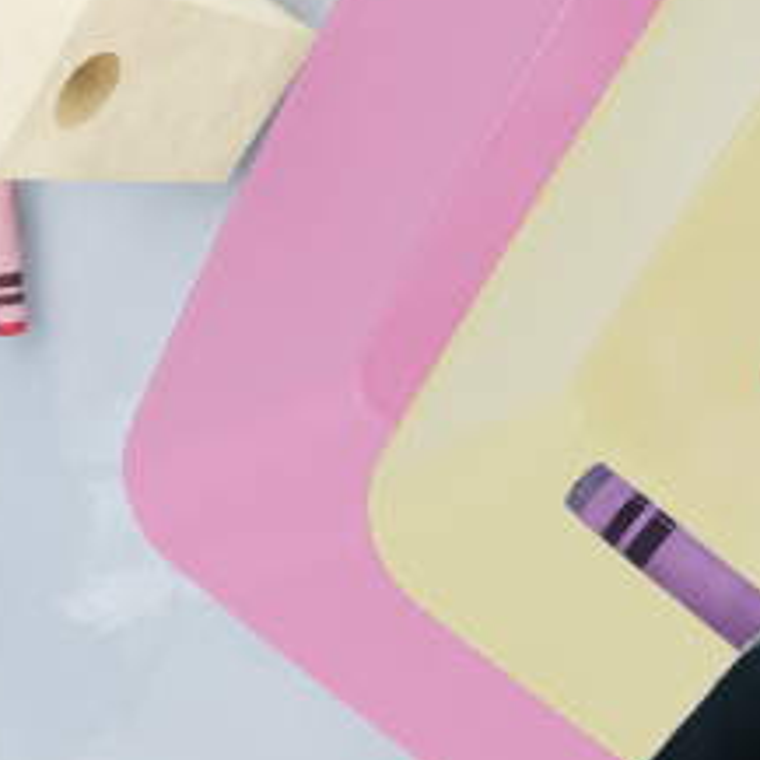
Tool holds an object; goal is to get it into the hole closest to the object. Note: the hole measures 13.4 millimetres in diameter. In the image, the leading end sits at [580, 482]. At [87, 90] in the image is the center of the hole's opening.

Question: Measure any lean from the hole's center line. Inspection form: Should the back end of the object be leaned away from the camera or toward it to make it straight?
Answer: The back end should be leaned 4° away from the camera.
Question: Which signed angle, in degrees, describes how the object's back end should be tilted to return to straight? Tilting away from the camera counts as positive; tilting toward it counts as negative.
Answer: +4°
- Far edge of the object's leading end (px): [583, 485]
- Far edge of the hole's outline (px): [105, 104]
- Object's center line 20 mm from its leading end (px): [696, 577]
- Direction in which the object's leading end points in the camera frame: [-0.76, -0.63, 0.16]
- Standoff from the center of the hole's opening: 92.6 mm
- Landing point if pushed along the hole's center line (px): [96, 97]
